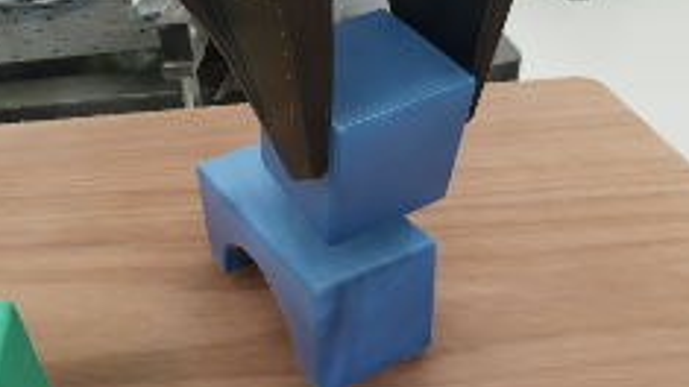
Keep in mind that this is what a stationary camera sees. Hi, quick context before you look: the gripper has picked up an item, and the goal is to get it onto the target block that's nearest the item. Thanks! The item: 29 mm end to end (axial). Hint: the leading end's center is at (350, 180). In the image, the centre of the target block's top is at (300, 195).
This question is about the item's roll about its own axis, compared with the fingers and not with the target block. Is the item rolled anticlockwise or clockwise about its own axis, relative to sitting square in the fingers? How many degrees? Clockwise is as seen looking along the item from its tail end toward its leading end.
Anticlockwise, 1°

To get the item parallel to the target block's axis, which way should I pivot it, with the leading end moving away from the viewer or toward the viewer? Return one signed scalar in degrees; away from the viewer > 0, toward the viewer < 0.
-14

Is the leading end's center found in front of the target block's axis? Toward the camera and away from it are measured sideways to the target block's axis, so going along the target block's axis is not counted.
Yes

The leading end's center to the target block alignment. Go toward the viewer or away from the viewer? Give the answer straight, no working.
Away

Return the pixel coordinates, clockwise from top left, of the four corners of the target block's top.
(192, 162), (291, 130), (440, 239), (314, 293)

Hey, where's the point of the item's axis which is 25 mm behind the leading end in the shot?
(361, 81)

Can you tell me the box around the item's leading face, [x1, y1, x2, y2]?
[258, 120, 448, 251]

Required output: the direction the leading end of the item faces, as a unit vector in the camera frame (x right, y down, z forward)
[0.03, 0.68, 0.73]

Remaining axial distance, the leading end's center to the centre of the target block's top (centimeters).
0.64 cm

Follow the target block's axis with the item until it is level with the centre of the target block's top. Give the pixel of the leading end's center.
(351, 205)

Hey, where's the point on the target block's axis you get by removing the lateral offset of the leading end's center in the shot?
(298, 171)

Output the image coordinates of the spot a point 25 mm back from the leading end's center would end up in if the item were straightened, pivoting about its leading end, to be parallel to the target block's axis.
(347, 66)
